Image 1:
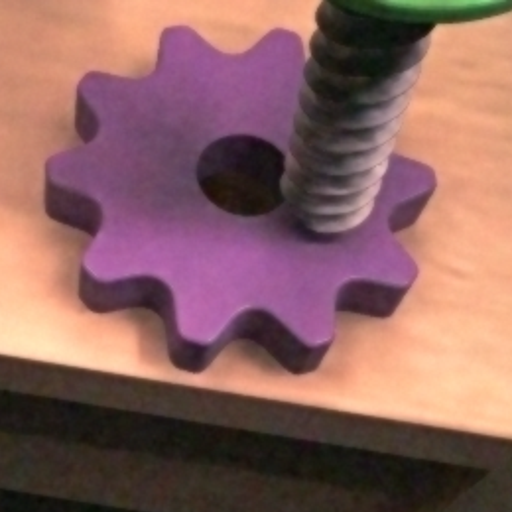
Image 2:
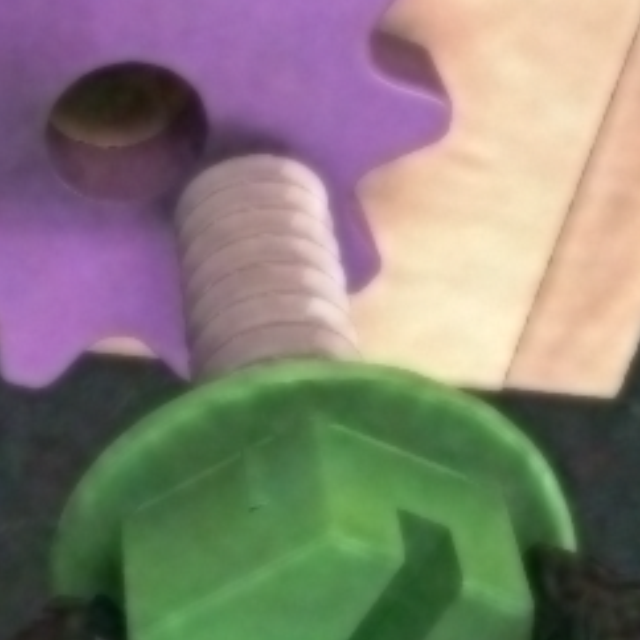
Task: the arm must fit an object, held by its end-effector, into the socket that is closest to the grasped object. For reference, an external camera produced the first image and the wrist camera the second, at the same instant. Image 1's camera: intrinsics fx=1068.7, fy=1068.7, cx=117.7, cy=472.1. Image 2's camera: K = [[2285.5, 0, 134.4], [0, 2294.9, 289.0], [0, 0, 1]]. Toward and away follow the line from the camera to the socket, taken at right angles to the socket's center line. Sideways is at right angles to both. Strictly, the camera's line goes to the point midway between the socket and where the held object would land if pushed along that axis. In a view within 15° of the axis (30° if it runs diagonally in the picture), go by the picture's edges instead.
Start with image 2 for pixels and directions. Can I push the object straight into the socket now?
Not yet. Tilt the object's tail end 4° to the right and 4° away from the viewer, pivoting on its leading end. Shift the object 0.009 m to the left and 0.008 m toward the viewer. Then push it straight in.
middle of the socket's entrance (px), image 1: [244, 174]
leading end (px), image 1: [330, 200]
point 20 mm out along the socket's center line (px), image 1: [276, 71]
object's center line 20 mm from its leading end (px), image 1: [361, 92]
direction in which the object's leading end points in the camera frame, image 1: [0.00, 0.39, 0.92]
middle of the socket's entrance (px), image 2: [126, 134]
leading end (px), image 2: [258, 203]
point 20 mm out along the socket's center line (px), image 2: [159, 277]
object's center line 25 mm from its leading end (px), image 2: [288, 380]
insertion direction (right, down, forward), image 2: [-0.12, -0.58, 0.80]
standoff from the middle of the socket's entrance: 0.002 m
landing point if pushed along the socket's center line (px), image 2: [253, 187]
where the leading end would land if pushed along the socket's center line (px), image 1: [326, 210]
